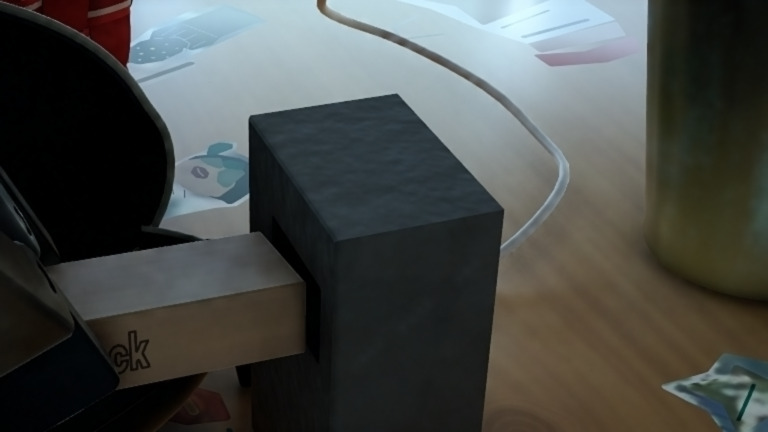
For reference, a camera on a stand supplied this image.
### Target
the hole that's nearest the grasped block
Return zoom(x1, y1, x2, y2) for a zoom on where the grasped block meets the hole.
zoom(40, 80, 360, 400)
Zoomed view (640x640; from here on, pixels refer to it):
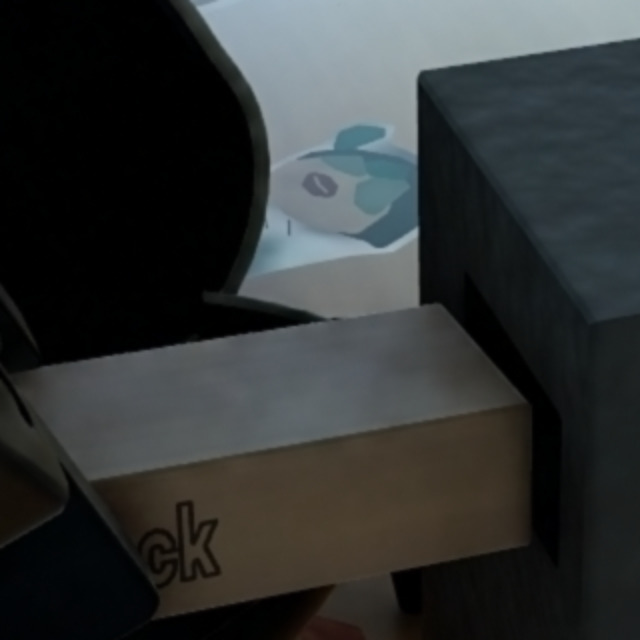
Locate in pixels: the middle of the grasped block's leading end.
(486, 419)
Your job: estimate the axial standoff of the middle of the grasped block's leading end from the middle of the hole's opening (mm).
2 mm
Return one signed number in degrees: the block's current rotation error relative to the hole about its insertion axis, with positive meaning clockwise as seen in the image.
-7
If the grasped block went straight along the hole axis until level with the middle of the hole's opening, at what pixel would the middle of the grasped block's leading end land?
(510, 415)
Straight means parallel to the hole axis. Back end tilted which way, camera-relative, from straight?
Toward the camera.
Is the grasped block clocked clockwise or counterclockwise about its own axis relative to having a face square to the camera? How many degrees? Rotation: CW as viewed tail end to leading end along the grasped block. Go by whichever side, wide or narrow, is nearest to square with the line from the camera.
Clockwise, 29°
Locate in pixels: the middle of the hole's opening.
(510, 416)
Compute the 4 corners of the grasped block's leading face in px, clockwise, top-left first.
(441, 300), (534, 404), (533, 546), (443, 433)
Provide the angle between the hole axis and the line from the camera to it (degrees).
74°
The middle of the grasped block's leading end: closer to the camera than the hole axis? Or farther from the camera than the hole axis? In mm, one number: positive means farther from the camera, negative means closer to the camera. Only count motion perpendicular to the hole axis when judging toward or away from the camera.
0
